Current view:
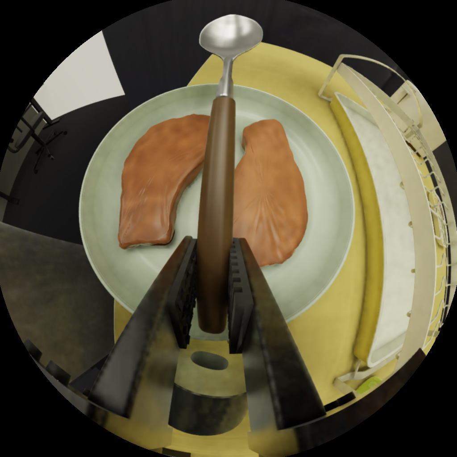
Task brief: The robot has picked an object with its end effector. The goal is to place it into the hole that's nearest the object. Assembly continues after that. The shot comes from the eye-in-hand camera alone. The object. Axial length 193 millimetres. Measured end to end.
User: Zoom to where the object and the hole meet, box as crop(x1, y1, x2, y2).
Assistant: crop(110, 220, 300, 410)
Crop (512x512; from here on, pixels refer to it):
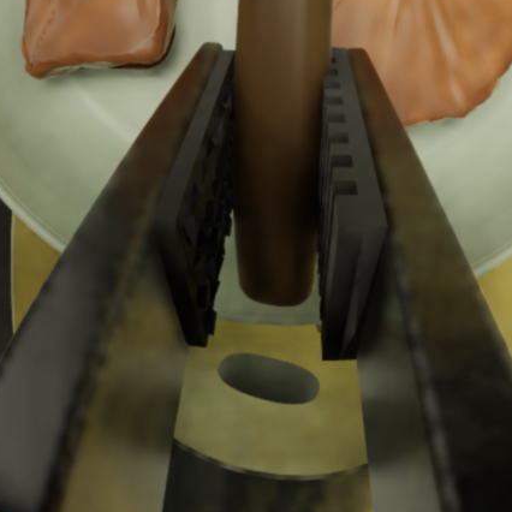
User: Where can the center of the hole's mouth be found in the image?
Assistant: (269, 377)
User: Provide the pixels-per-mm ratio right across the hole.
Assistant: 5.6
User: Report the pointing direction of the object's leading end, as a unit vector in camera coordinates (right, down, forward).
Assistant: [-0.05, 0.99, 0.12]
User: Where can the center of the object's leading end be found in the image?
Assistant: (276, 294)
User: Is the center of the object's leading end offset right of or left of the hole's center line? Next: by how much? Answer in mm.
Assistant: 2.3 mm left
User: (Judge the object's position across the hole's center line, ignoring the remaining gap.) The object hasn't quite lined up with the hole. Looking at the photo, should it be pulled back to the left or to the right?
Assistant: It should be pulled back to the right.
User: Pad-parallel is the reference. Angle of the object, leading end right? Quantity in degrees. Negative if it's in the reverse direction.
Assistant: -1
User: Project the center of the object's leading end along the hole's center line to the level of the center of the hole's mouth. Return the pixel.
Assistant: (258, 368)
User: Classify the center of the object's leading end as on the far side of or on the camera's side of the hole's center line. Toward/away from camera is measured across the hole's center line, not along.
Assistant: far side
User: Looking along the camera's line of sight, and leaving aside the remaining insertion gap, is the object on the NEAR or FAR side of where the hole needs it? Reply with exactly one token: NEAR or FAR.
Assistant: FAR
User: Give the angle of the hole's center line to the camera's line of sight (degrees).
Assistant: 57
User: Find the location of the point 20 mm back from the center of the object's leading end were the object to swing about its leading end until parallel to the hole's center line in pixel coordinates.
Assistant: (302, 190)
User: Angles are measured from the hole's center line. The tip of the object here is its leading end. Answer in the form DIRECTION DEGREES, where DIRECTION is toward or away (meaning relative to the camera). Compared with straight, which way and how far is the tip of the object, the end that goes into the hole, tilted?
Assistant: away 21
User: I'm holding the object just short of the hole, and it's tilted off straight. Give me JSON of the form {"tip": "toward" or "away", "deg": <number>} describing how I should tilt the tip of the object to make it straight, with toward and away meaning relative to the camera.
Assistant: {"tip": "toward", "deg": 21}
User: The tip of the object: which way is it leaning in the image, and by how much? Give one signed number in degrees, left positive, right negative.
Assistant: -9°
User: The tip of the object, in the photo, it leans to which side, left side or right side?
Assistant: right
